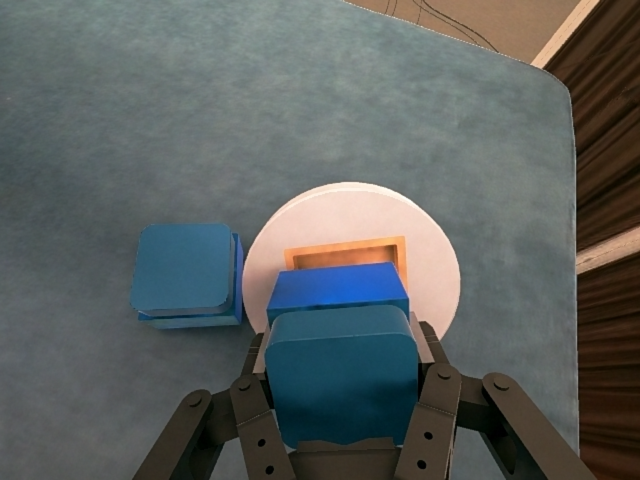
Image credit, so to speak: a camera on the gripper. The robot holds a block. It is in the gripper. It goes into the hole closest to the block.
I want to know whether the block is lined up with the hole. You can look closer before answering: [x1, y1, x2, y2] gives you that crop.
[210, 190, 450, 430]
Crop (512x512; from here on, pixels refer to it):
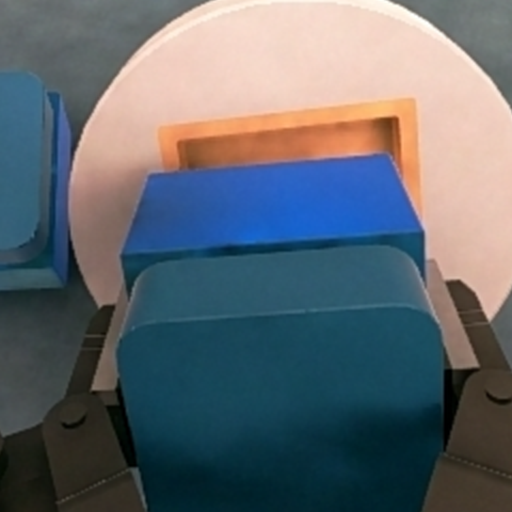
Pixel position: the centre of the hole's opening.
[297, 226]
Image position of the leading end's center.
[278, 267]
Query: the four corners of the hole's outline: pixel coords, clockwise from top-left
[175, 140], [399, 115], [410, 306], [208, 324]
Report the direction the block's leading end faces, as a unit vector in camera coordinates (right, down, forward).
[0.03, -0.35, 0.94]
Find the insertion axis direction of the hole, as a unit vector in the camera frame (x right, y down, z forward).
[0.04, -0.33, 0.94]
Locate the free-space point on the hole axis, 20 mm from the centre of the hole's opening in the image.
[301, 263]
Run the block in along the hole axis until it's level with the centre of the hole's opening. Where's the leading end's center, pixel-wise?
[276, 229]
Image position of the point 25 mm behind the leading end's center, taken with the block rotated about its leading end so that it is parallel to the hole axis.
[280, 327]
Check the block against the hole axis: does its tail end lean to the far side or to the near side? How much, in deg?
1.0° to the far side
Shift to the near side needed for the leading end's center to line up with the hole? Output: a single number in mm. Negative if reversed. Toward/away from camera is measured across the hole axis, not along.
0.4
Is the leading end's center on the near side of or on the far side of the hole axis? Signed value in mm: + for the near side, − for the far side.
-0.4
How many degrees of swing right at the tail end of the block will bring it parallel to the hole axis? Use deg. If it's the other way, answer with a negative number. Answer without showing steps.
-0.2
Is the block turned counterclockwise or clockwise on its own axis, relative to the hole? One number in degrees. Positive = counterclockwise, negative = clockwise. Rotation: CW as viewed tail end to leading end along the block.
-1.4
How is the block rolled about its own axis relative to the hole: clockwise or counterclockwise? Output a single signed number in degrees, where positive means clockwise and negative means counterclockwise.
1.4
